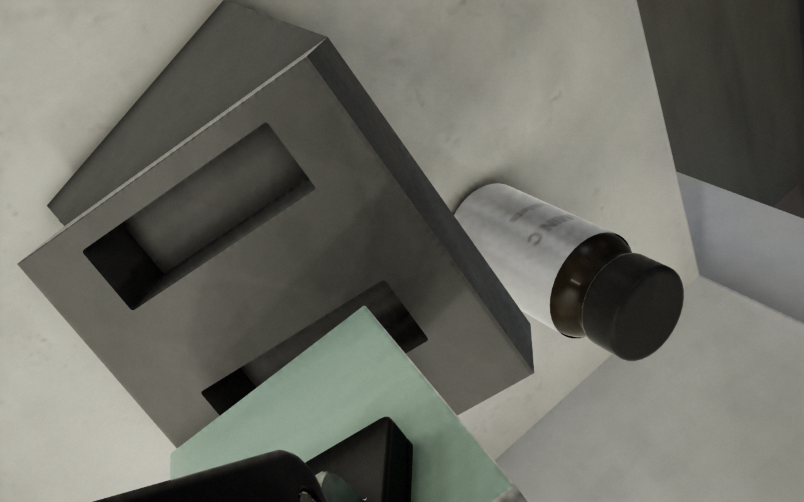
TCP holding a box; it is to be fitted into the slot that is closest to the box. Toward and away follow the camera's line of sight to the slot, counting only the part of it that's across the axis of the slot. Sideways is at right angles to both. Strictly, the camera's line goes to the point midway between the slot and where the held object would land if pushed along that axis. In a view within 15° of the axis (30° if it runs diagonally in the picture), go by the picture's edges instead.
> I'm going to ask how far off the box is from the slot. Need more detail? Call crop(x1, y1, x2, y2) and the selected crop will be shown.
crop(80, 42, 540, 502)
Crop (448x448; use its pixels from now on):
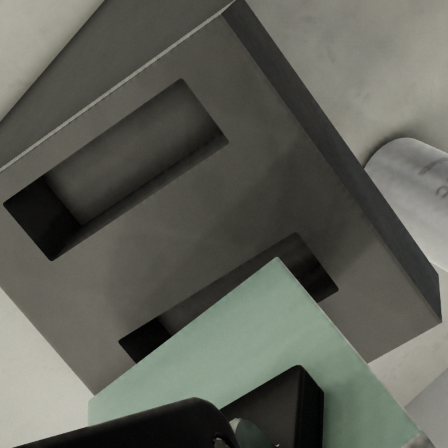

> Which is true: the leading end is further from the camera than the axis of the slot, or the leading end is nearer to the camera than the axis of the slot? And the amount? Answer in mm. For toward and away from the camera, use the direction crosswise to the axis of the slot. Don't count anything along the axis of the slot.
further, 2.3 mm

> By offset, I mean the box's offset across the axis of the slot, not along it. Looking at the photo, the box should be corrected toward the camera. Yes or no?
Yes

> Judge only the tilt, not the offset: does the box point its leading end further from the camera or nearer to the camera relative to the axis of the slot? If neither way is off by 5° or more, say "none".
further

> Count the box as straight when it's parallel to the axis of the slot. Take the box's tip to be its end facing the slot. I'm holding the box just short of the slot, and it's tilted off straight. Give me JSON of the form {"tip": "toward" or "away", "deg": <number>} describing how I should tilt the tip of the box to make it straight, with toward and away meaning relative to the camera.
{"tip": "toward", "deg": 17}

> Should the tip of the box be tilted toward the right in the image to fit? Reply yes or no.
yes

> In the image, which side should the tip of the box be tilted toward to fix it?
Right

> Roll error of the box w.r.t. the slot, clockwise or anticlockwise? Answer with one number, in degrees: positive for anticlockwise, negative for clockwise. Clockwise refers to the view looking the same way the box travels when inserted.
0

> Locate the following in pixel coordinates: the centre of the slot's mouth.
x=225, y=316

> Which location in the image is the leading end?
x=204, y=354

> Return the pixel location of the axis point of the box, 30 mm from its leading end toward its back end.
x=217, y=394

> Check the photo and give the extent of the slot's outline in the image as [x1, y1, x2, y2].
[117, 230, 340, 394]

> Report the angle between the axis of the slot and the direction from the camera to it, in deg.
30°

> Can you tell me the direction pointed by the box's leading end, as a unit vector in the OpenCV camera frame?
[-0.22, -0.17, 0.96]

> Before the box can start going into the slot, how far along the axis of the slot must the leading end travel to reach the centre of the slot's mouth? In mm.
19.4 mm

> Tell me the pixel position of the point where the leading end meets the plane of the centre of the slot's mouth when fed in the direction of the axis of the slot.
x=217, y=320

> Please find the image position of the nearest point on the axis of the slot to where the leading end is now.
x=213, y=349
